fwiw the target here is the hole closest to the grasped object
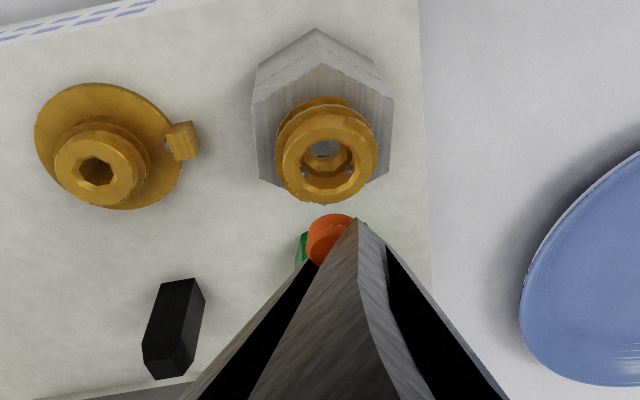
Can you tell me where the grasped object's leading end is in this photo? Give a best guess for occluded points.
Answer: [336, 232]

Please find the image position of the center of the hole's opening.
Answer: [327, 167]

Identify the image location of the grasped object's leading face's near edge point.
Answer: [332, 209]

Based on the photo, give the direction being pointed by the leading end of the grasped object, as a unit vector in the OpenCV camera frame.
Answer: [0.05, -0.56, 0.82]

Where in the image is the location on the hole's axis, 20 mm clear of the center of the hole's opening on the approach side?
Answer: [335, 221]

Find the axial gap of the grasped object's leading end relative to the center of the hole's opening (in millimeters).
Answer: 12.4 mm

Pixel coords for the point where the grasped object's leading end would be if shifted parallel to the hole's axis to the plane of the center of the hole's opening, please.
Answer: [331, 200]

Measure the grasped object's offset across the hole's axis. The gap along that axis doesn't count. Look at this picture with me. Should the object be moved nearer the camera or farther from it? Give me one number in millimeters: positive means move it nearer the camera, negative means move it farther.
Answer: +8.8 mm

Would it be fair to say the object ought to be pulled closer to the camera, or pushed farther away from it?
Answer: pulled

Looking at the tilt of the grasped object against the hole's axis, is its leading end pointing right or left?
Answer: Right

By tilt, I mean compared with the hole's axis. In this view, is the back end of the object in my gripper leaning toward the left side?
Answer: Yes
